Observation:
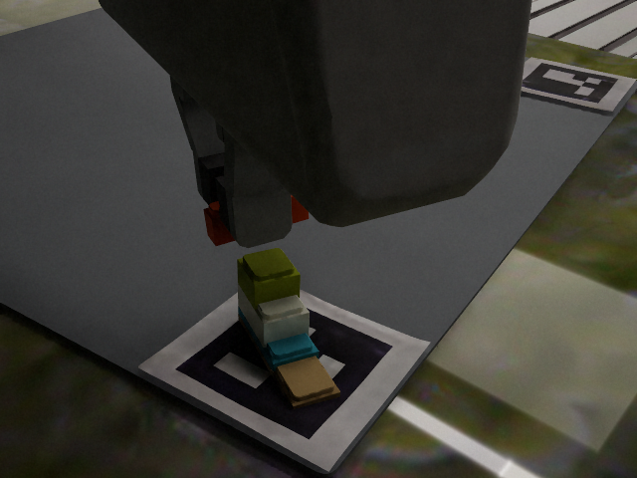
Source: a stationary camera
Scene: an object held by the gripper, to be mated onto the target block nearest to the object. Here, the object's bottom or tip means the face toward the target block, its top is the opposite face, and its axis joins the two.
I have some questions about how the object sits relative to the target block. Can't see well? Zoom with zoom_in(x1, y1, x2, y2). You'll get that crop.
zoom_in(190, 170, 340, 320)
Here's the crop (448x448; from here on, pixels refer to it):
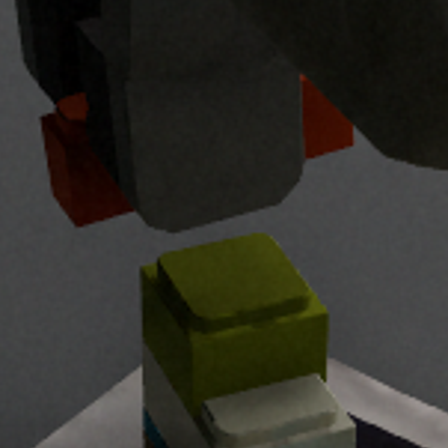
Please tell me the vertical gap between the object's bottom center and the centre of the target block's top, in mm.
11
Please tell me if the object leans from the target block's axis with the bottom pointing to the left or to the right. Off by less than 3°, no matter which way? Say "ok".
right
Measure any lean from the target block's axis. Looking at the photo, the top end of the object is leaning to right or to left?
left
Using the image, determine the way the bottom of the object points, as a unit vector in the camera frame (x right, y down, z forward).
[0.06, 0.85, 0.52]
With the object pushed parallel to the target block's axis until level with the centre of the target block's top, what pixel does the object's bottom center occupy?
[205, 254]
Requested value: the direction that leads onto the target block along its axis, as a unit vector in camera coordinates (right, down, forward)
[-0.04, 0.85, 0.53]
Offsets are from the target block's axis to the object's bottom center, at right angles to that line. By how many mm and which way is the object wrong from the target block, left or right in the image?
3 mm left
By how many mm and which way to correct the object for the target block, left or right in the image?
3 mm right
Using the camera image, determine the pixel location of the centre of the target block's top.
[233, 273]
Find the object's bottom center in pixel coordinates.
[205, 170]
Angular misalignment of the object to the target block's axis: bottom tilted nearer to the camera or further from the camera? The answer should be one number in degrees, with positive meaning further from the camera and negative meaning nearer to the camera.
-1
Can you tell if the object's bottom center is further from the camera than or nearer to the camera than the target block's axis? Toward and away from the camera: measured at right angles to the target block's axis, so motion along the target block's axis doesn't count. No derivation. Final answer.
further
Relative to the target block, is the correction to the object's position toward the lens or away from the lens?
Toward the lens
